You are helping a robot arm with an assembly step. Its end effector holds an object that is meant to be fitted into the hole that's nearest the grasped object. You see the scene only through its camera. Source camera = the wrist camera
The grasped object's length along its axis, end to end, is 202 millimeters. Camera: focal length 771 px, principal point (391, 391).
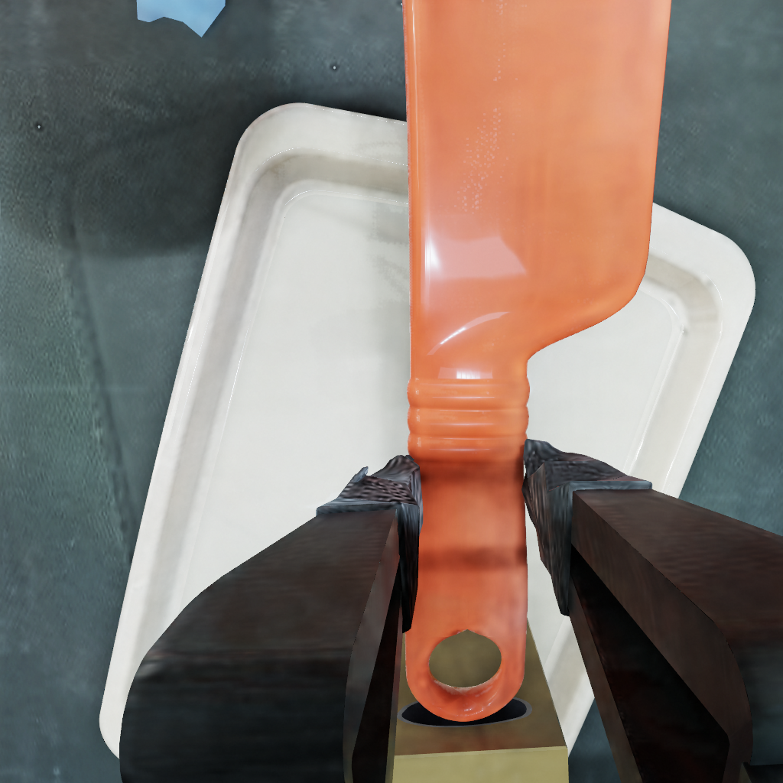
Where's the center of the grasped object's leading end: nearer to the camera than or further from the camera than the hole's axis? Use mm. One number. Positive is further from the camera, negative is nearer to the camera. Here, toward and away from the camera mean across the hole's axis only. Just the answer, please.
-5.5
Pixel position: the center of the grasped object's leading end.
(461, 712)
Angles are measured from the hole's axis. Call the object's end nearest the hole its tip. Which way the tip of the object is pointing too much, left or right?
It points too much to the left.
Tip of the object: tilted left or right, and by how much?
Left by 5°
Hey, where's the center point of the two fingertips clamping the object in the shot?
(468, 462)
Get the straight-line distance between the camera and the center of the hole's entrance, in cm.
19.0 cm
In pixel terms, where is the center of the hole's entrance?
(463, 709)
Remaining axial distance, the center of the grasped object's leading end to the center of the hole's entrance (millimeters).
3.2 mm
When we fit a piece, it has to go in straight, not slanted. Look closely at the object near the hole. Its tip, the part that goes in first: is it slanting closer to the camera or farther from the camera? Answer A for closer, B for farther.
B
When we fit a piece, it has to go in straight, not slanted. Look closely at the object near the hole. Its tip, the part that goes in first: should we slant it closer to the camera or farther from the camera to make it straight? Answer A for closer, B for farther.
A
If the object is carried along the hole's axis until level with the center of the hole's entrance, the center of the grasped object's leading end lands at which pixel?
(462, 725)
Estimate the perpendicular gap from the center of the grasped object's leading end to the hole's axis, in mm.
5.5
